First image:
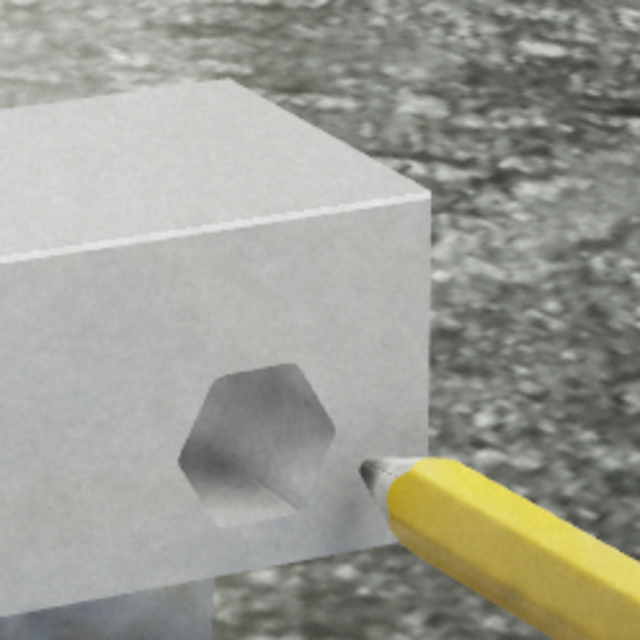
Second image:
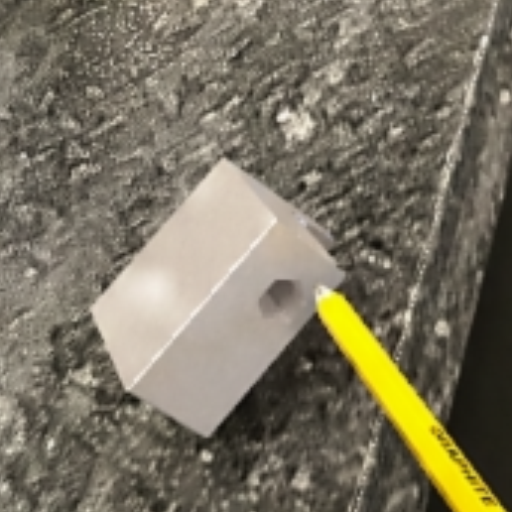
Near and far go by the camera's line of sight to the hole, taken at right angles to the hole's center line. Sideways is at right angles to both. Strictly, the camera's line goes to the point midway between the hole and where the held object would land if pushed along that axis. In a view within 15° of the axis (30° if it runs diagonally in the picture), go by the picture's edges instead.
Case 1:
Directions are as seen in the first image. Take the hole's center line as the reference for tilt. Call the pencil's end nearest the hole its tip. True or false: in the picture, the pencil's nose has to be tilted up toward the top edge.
True
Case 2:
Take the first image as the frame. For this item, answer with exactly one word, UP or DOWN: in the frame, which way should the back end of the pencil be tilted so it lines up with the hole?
DOWN
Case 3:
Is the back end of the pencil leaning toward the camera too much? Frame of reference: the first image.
Yes
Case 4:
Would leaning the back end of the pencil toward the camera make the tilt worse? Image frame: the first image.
Yes
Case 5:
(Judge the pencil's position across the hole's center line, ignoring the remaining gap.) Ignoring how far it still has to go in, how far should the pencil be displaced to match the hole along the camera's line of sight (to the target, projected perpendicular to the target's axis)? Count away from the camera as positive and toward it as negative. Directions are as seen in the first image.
-8.1 mm
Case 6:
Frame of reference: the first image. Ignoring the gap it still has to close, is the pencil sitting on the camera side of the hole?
No
